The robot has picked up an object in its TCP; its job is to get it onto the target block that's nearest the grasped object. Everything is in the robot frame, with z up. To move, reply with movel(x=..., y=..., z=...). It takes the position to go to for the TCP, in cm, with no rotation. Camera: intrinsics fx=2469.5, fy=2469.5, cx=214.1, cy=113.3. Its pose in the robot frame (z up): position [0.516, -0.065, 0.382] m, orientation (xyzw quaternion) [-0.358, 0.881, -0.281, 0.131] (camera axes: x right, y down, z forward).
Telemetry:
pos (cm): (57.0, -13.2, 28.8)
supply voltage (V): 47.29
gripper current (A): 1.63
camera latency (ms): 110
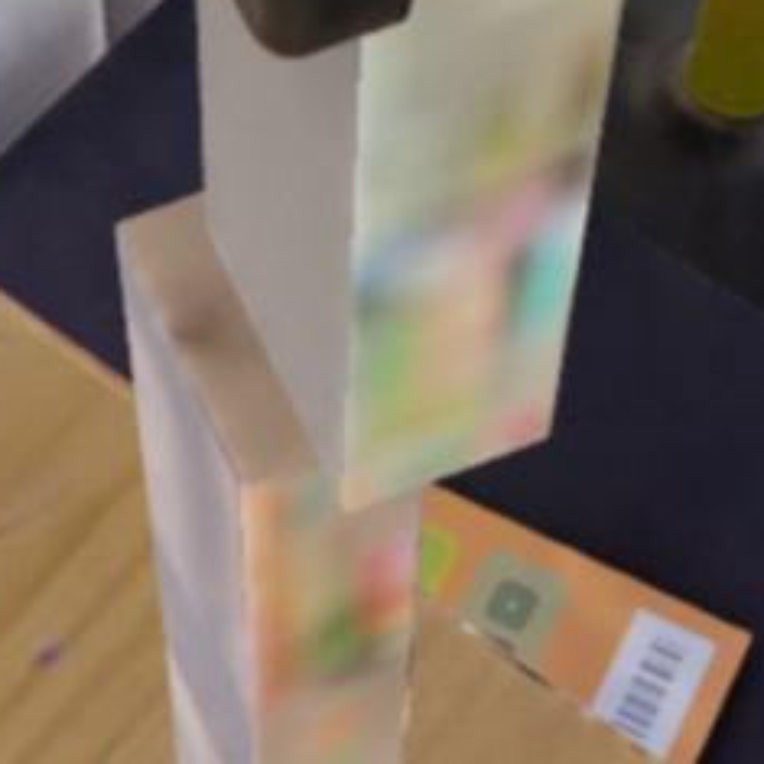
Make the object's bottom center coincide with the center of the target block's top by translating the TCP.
movel(x=58.0, y=-13.2, z=27.8)

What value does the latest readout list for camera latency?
110 ms

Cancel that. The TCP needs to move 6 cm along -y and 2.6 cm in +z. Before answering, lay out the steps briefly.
Now at (57.0, -13.2, 28.8)
Move by (0.0, -6.0, 2.6)
x: 57.0 + 0.0 = 57.0
y: -13.2 - 6.0 = -19.2
z: 28.8 + 2.6 = 31.4
=> movel(x=57.0, y=-19.2, z=31.4)
